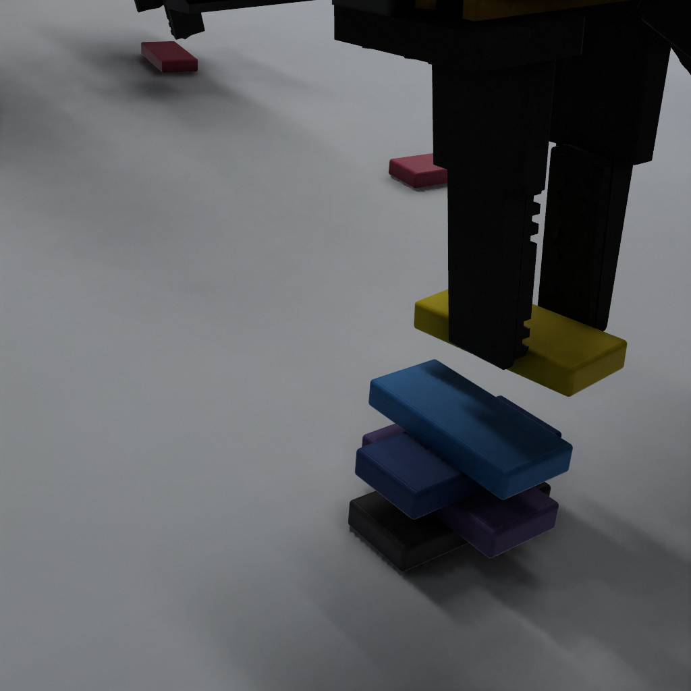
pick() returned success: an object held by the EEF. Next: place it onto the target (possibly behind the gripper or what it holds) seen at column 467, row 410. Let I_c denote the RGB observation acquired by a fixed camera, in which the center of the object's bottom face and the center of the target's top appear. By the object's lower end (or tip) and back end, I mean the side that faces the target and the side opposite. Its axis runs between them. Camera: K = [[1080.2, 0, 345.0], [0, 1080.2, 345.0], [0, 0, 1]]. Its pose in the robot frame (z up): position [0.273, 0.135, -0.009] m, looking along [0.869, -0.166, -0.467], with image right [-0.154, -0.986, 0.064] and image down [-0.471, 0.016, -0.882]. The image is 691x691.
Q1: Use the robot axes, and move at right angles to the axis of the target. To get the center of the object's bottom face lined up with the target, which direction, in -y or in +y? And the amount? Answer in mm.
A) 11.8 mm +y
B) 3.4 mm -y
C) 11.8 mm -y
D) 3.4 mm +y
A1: A
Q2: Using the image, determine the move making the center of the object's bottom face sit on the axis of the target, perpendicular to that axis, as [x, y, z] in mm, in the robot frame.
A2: [-9.4, 11.8, 0.0]
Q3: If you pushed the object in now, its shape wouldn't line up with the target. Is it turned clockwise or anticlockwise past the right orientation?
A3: It's turned anticlockwise past it.
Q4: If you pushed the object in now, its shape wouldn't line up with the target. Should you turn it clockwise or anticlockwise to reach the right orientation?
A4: Turn it clockwise.
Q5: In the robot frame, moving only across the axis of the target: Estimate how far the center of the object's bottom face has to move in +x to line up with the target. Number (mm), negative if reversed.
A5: -9.4
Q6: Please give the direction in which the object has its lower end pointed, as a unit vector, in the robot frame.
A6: [-0.03, -0.04, -1.00]
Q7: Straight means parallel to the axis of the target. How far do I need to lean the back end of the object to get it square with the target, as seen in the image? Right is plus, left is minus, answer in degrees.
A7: 3°
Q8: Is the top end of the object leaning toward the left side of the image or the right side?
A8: Left side
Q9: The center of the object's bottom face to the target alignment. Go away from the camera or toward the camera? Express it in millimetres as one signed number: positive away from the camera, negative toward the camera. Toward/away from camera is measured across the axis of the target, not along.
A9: -12.9
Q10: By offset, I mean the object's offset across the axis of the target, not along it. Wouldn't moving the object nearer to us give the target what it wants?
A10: Yes
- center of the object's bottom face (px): [514, 348]
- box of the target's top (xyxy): [367, 356, 577, 474]
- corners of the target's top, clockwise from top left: [367, 378], [435, 356], [577, 444], [506, 474]
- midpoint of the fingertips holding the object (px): [528, 333]
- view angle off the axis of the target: 59 deg
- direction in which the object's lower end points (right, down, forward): [-0.02, 0.89, 0.45]
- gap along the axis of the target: 9.6 mm
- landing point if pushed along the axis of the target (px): [508, 386]
